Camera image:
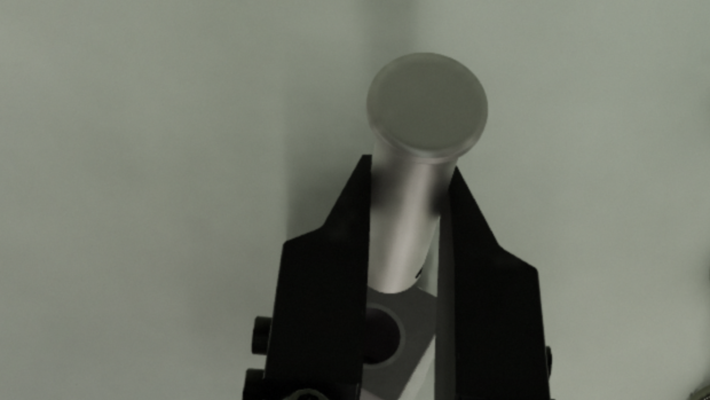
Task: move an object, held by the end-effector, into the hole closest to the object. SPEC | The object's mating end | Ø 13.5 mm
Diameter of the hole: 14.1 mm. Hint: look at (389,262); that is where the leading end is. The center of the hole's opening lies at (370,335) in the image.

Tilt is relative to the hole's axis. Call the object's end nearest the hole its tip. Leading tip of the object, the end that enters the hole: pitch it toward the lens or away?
Toward the lens
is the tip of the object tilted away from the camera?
yes
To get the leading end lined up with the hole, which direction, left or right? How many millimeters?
left, 0.4 mm
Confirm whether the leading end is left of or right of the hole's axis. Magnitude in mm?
right, 0.4 mm
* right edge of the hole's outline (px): (399,342)
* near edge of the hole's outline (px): (363,363)
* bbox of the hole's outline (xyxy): [339, 307, 400, 364]
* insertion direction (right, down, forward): [-0.11, 0.50, 0.86]
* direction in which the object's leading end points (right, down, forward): [-0.09, 0.41, 0.91]
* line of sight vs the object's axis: 23°
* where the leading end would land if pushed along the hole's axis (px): (372,333)
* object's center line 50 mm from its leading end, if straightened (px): (423,119)
